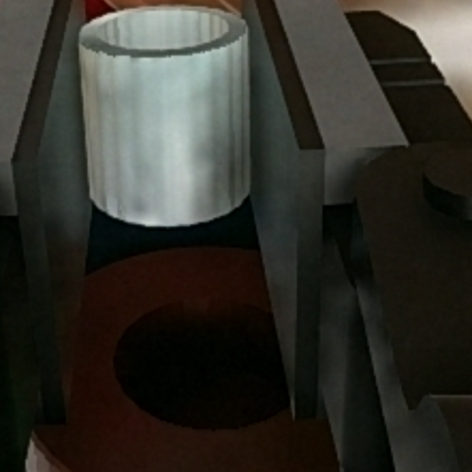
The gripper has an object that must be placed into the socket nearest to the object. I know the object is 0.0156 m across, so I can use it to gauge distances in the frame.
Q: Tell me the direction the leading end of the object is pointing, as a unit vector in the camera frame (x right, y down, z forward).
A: [0.06, 0.93, 0.36]

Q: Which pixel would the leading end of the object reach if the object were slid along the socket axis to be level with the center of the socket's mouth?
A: (174, 346)

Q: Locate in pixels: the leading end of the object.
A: (169, 191)

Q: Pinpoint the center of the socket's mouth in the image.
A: (210, 358)

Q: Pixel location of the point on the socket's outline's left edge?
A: (112, 358)

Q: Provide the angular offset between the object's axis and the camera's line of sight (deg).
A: 63

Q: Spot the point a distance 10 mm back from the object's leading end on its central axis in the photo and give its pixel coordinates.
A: (165, 95)

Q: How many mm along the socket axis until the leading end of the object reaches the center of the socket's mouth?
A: 19.1 mm

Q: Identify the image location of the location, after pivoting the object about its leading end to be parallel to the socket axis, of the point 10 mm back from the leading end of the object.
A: (166, 99)

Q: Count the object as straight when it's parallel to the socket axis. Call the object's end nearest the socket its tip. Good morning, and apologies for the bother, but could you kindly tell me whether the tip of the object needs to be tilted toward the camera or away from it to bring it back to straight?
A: Away

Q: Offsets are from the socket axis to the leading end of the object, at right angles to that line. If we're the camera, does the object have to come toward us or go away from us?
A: toward us

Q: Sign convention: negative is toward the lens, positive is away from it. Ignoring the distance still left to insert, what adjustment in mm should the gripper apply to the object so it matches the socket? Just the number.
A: -1.8

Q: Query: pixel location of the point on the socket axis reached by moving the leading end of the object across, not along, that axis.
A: (208, 201)

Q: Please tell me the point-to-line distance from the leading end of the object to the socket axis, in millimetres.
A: 4.2
